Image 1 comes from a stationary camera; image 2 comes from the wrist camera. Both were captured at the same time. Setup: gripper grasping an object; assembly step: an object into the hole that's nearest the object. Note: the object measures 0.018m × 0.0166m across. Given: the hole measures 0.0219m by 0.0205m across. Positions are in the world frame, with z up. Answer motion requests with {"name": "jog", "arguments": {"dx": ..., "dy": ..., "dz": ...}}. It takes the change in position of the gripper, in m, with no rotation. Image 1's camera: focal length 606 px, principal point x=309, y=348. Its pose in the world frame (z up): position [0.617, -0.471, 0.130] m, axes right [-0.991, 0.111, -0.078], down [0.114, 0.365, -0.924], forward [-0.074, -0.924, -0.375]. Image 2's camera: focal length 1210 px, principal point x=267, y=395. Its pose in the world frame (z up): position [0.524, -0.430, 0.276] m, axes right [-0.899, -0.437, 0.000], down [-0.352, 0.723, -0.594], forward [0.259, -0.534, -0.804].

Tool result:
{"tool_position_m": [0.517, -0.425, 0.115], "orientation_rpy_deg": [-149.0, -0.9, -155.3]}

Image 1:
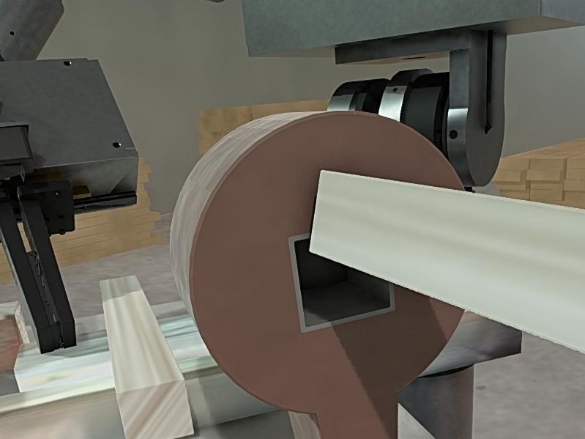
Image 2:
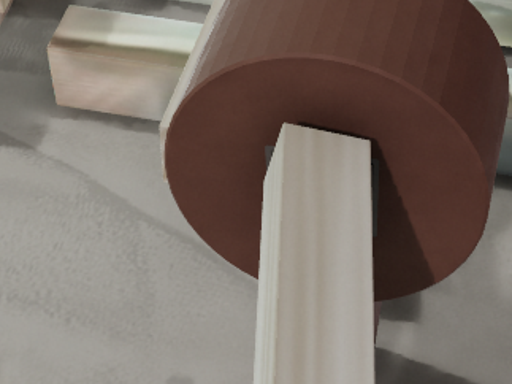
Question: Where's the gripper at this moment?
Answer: [0.517, -0.425, 0.115]

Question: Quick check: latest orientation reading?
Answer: [-149.0, -0.9, -155.3]

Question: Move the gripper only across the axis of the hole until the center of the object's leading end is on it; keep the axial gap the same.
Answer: {"name": "jog", "arguments": {"dx": 0.000, "dy": 0.000, "dz": -0.015}}
